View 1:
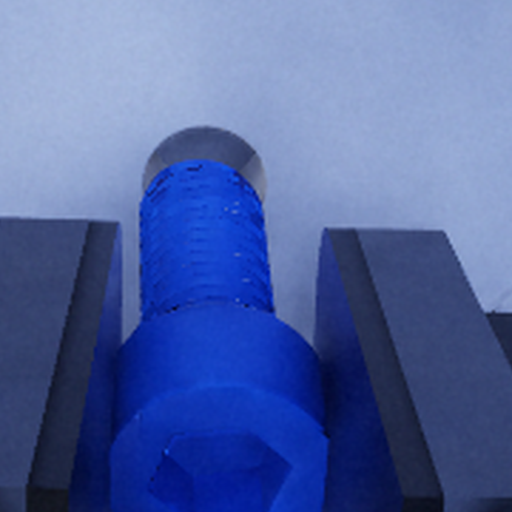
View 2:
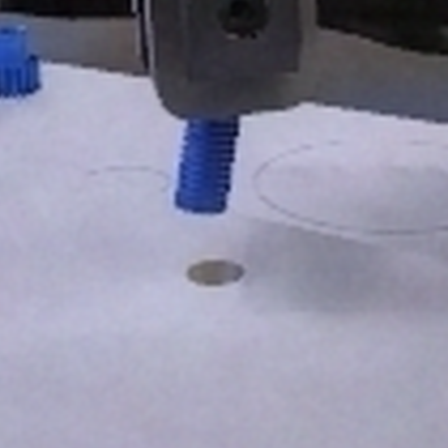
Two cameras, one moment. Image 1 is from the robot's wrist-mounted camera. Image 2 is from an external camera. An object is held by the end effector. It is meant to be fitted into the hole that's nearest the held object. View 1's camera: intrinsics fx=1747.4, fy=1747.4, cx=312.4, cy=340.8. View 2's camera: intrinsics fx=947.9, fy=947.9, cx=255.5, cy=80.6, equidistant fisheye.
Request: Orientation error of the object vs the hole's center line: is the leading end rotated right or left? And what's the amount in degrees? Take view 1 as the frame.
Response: Left, 3°

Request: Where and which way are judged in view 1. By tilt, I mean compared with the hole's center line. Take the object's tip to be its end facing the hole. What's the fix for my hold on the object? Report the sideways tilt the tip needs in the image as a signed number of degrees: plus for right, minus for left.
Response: 3°

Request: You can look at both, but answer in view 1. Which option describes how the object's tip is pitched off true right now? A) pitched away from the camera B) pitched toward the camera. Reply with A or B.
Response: B

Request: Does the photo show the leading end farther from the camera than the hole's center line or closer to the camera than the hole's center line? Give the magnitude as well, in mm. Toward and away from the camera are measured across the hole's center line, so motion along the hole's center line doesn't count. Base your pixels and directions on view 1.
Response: Closer, 2.1 mm

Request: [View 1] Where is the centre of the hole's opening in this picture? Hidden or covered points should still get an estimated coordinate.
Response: [204, 186]

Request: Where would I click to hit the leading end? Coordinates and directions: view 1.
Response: [201, 211]

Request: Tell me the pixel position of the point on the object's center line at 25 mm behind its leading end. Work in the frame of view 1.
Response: [219, 440]

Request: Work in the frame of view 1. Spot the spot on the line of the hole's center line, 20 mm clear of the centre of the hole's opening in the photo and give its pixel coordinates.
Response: [203, 291]

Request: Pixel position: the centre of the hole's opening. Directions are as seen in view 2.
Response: [215, 271]

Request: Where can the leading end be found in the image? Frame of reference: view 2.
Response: [199, 206]

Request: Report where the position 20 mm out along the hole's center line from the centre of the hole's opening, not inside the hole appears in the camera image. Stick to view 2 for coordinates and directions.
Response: [212, 148]

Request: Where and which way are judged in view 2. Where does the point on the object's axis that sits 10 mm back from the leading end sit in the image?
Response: [209, 141]

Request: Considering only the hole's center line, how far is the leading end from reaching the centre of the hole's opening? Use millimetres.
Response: 11.1 mm

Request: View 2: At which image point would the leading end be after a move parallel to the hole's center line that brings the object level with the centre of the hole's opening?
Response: [202, 273]

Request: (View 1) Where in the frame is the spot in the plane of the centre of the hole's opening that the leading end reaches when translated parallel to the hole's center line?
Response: [202, 159]
